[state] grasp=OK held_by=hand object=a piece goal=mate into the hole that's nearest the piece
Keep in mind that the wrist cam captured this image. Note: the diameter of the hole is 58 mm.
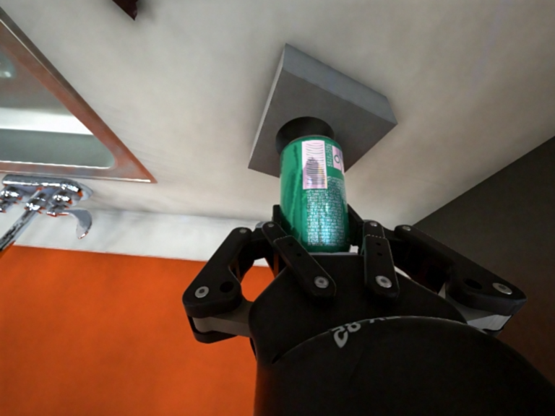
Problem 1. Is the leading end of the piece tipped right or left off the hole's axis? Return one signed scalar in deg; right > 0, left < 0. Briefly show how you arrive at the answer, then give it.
Leading end at (310, 150)
50 mm back along its center line: (312, 199)
If it were straight, that would be at (310, 192)
The difference has a component of 1.4 px right
At about 1.19 px/mm, that's 1.4 / 1.19 = 1.2 mm
Its tail end leans asin(1.2 / 50) = 1° that way, so its leading end points left
Answer: -1

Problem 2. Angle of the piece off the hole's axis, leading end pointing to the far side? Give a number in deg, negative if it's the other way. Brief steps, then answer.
If it were straight, the piece would be seen about 42° from end-on
It's seen about 57° from end-on
Its tail end leans 57 - 42 = 15° to the far side, so its leading end points to the near side
Answer: -15

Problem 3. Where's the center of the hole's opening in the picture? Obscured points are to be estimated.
(304, 144)

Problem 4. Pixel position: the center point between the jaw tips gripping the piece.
(308, 211)

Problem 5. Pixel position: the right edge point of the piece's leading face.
(336, 148)

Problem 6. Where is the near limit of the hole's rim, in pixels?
(303, 116)

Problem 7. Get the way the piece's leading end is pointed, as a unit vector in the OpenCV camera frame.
[0.01, -0.97, 0.26]

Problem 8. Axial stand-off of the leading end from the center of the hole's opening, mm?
8.2 mm

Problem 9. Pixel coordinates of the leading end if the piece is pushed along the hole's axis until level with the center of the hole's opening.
(309, 144)
